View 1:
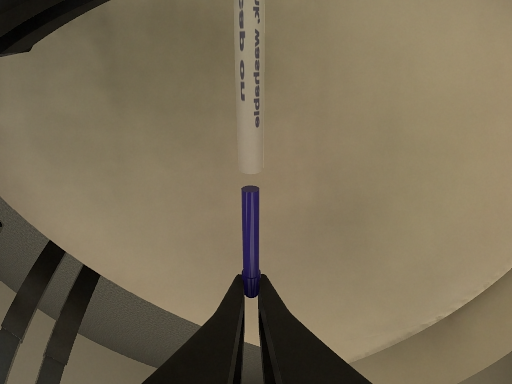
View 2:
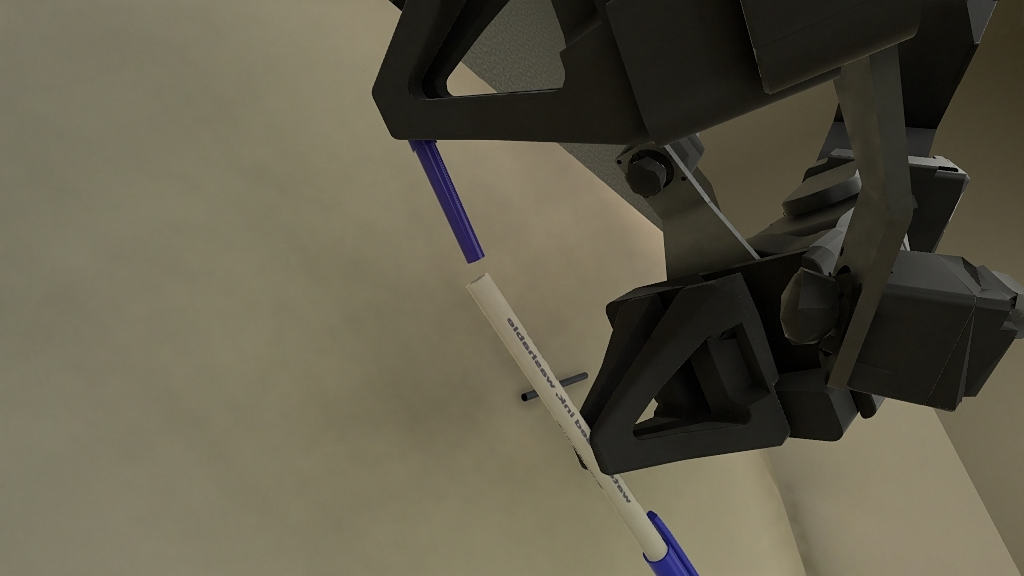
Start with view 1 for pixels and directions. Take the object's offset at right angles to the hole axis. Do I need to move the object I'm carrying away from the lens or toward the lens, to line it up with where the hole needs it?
I need to move it away from the lens.

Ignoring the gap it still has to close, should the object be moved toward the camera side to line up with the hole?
No

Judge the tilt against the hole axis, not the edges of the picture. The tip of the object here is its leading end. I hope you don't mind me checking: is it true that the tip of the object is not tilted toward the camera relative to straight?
Yes
